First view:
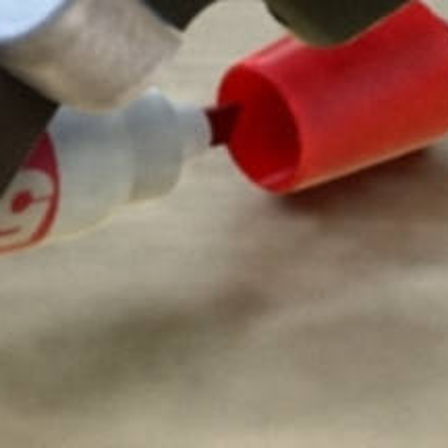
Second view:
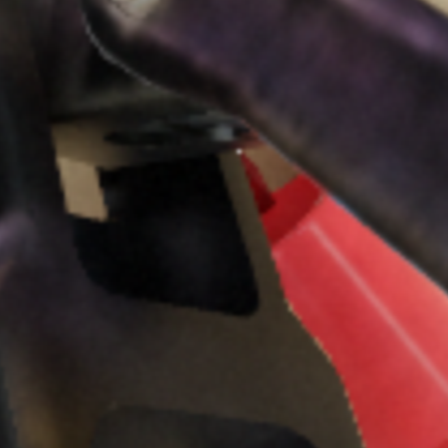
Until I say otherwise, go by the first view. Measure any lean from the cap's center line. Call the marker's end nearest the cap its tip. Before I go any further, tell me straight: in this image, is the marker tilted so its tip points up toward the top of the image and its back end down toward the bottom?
No
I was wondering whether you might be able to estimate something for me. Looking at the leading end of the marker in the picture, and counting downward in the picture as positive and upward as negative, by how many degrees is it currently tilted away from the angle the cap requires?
+8.6°
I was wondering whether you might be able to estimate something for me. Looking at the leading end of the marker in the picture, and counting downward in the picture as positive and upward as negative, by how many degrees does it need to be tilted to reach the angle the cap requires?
-8.6°
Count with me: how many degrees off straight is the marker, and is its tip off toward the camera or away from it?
4.3 degrees, away from the camera.
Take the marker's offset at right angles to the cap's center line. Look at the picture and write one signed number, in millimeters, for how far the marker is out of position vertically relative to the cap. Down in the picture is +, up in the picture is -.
-2.5 mm
